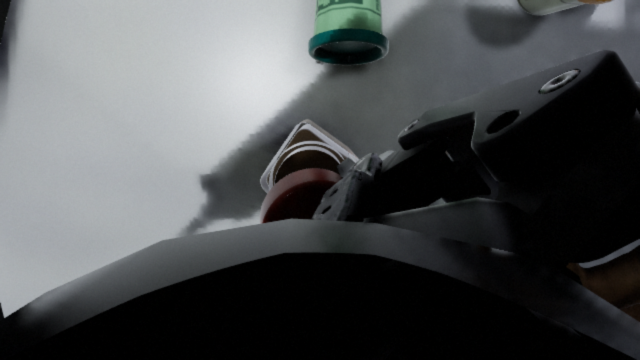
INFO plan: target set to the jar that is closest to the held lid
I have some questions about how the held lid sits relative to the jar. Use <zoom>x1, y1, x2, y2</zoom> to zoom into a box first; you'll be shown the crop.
<zoom>170, 110, 400, 340</zoom>
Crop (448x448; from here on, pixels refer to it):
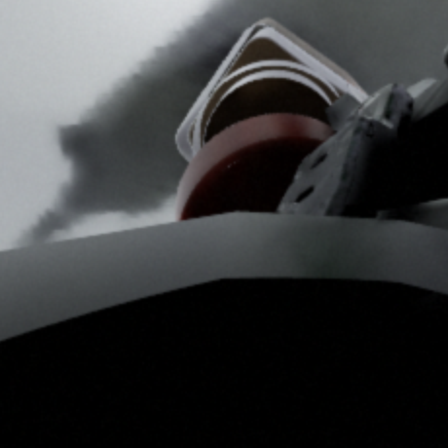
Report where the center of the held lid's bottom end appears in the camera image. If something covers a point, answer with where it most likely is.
[274, 206]
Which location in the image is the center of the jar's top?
[273, 147]
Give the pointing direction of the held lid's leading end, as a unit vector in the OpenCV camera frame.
[-0.18, -0.36, 0.92]
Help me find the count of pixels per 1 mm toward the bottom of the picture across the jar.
4.2
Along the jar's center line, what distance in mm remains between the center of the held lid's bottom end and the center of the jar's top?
Unclear when looking along the axis: probably 4 to 21 mm. A side view would help.
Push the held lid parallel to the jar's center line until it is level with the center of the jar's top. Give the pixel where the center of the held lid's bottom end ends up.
[275, 196]
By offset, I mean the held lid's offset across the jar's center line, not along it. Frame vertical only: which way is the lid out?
Toward the bottom
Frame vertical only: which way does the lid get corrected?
Toward the top
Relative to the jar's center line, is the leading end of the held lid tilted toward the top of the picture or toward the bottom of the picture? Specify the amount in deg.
up, 10 degrees
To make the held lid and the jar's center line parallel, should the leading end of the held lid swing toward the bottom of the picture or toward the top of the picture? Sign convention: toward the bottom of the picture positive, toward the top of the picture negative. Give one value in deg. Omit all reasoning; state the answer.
10
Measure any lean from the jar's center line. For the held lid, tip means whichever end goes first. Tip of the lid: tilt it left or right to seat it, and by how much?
Right by 10°
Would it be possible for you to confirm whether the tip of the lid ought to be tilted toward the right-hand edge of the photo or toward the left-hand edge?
It ought to be tilted toward the right-hand edge.
